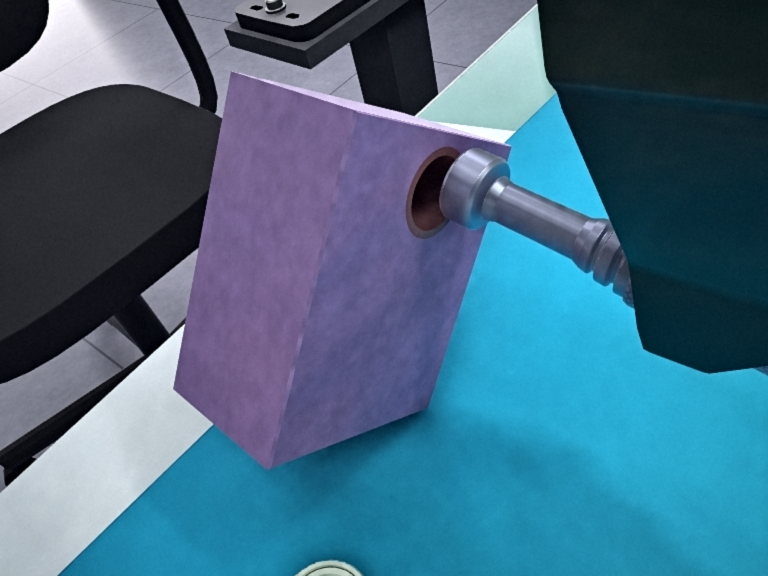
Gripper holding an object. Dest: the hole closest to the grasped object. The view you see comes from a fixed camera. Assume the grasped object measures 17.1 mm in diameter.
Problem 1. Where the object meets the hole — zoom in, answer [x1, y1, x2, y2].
[340, 0, 680, 340]
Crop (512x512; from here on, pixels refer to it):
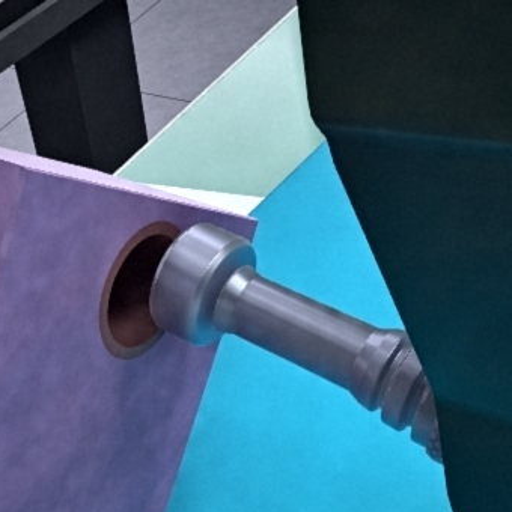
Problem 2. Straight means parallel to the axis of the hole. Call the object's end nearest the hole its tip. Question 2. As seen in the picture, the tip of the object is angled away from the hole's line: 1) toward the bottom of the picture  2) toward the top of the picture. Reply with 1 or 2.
2
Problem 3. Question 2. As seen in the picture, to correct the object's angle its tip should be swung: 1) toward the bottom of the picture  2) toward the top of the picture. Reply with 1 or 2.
1
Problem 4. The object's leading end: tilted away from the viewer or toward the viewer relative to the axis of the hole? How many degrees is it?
Toward, 5°
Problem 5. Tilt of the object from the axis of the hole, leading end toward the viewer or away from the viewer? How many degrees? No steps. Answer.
Toward, 5°
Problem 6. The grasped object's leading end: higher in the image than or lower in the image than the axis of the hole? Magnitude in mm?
Higher, 4.3 mm
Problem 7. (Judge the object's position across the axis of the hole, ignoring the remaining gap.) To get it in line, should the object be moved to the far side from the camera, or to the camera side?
To the camera side, 3.7 mm.
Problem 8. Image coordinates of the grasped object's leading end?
(180, 274)
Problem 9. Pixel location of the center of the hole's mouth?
(145, 292)
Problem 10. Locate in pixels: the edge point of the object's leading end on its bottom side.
(156, 326)
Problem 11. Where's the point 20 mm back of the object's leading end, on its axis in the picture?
(295, 327)
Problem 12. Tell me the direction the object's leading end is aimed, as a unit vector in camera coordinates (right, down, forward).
[-0.76, -0.46, 0.47]
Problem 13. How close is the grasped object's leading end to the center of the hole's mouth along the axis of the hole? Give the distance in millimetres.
2.5 mm
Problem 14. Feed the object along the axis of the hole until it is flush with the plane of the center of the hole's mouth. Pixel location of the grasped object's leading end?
(167, 269)
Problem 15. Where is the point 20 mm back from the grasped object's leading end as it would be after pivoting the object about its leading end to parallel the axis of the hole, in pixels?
(295, 315)
